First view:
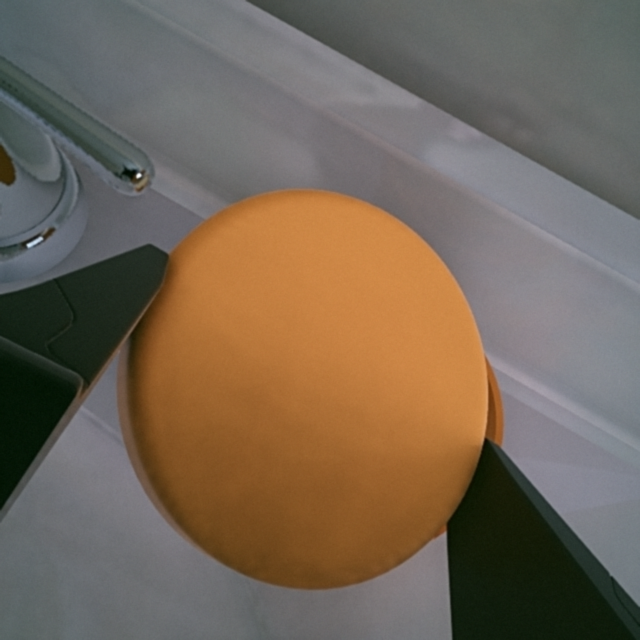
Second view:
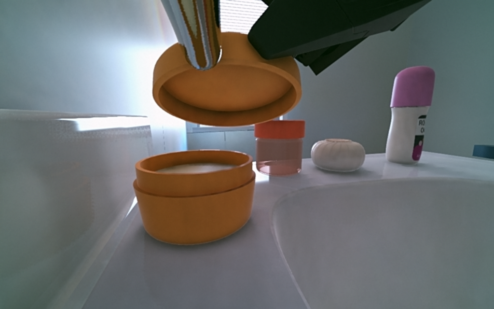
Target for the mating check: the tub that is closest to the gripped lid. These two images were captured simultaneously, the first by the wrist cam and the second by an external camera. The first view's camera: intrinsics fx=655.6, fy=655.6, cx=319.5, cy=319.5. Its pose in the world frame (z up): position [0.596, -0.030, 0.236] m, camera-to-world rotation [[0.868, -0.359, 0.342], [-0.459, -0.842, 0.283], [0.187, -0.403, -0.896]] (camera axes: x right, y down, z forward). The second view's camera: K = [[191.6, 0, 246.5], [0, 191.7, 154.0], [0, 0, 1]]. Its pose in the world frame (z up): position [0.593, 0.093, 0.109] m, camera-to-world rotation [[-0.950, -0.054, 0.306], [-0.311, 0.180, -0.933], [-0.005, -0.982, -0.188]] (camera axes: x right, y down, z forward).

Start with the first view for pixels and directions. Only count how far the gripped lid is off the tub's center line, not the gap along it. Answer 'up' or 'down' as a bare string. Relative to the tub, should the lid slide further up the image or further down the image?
up
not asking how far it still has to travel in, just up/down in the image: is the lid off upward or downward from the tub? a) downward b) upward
a
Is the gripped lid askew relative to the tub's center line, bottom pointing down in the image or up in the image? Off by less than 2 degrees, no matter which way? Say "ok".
Up
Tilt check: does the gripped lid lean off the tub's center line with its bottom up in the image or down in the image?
Up
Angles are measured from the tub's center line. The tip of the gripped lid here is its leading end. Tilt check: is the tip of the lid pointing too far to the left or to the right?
left
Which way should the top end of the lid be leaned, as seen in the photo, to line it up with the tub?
Left
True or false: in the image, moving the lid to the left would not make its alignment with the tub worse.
False
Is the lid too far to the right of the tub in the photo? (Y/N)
N
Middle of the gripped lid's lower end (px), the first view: [307, 383]
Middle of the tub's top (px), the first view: [377, 400]
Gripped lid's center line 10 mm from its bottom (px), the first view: [330, 379]
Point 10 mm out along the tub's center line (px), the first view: [388, 388]
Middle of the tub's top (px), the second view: [198, 158]
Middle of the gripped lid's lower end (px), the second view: [229, 105]
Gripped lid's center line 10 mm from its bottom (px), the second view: [229, 87]
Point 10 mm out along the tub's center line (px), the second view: [197, 142]
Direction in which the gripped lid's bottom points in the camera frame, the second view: [0.05, 0.98, -0.17]
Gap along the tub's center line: 31 mm
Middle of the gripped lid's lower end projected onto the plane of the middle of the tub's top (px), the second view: [231, 162]
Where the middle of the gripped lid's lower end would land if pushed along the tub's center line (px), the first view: [285, 424]
